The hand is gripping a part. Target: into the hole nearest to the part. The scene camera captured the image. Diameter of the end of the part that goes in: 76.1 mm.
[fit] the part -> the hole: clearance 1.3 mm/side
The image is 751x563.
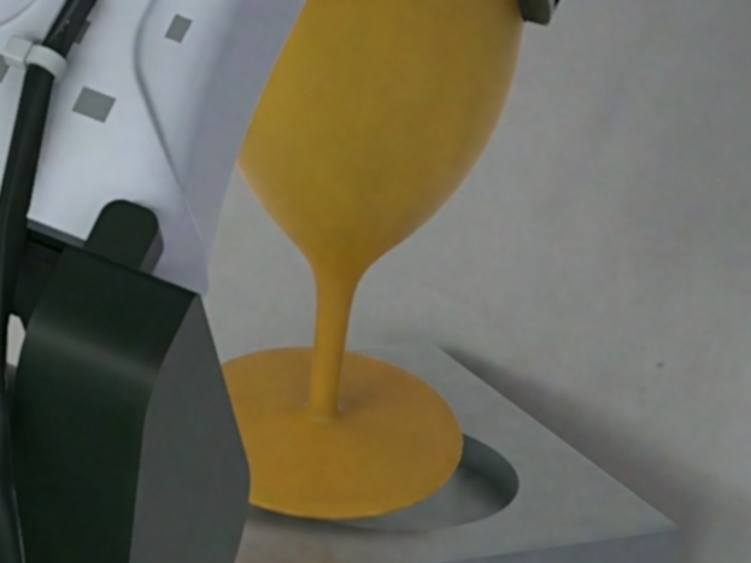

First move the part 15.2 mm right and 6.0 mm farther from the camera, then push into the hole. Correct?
Not yet. Tilt the part's rear end 13.2° farther from the camera, pivoting on its leading end. Then make that move, and push it straight in.
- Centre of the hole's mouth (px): (373, 468)
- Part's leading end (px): (319, 434)
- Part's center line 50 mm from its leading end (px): (335, 279)
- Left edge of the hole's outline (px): (227, 453)
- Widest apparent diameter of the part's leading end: 284 px
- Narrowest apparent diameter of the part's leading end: 167 px
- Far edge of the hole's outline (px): (378, 413)
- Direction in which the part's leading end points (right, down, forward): [-0.07, 0.79, 0.61]
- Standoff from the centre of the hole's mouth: 10.9 mm
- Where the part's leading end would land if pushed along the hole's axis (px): (315, 471)
